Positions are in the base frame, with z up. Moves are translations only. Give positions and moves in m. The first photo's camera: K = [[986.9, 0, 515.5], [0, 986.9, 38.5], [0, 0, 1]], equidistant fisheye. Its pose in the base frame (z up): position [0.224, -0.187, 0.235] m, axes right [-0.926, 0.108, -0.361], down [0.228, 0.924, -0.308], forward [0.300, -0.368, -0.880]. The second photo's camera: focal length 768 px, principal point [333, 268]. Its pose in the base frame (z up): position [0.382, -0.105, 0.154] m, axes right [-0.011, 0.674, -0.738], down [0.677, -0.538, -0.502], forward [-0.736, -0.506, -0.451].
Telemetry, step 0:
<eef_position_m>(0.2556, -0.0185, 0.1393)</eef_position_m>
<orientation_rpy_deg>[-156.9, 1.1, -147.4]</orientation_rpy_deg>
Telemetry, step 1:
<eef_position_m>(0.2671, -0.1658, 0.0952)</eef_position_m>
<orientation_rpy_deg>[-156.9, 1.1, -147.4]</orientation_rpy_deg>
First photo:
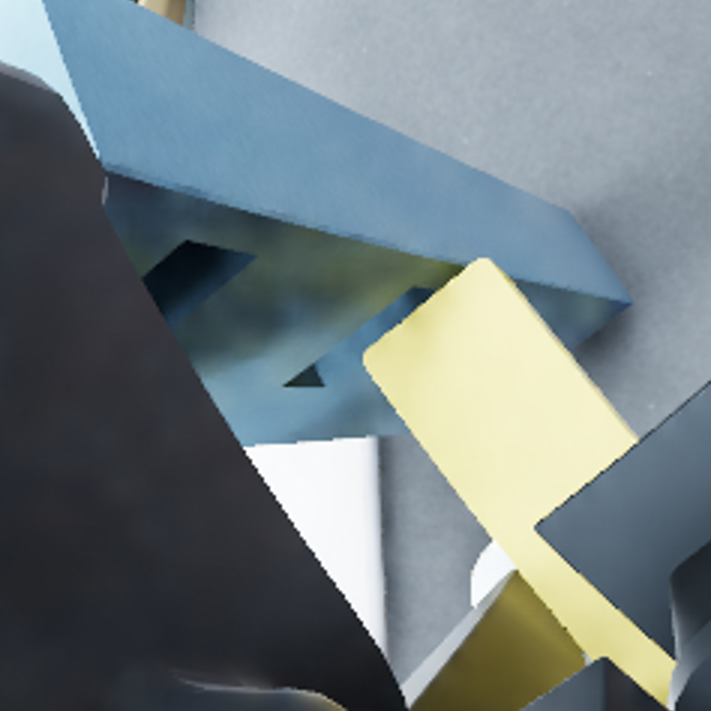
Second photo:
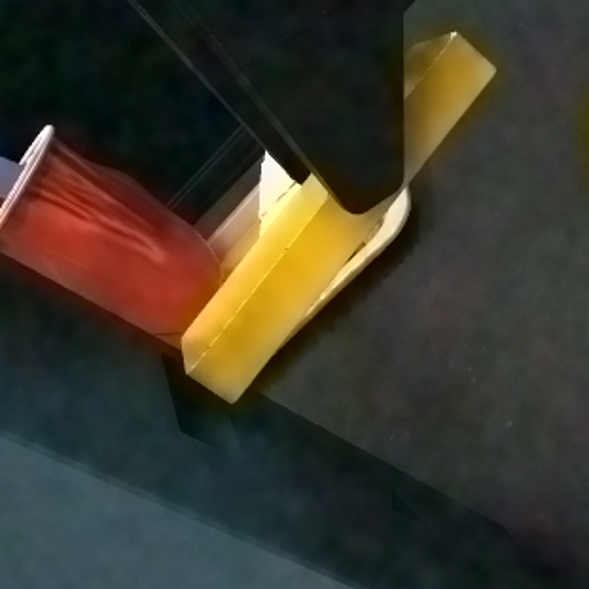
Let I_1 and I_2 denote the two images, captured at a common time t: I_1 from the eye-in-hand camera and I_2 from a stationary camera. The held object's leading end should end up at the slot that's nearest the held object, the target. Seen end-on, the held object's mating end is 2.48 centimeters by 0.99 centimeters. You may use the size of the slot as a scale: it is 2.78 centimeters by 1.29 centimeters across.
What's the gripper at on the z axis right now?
0.0952 m
